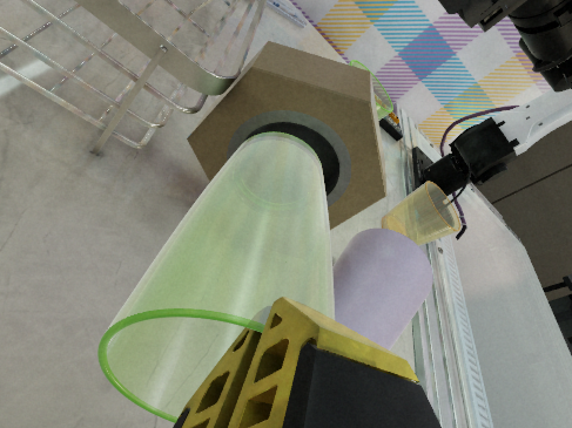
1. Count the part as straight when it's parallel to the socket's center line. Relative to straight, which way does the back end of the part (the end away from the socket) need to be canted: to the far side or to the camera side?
Far side
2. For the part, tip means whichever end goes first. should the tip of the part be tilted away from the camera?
no
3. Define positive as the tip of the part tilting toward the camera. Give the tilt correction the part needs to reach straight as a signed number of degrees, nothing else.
3.5
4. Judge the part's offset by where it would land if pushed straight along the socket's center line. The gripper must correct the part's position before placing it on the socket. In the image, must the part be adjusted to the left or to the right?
To the right
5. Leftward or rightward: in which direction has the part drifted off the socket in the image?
Leftward
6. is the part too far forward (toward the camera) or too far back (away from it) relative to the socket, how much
too far back, 3.9 mm
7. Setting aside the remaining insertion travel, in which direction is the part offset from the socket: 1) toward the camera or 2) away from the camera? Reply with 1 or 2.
2
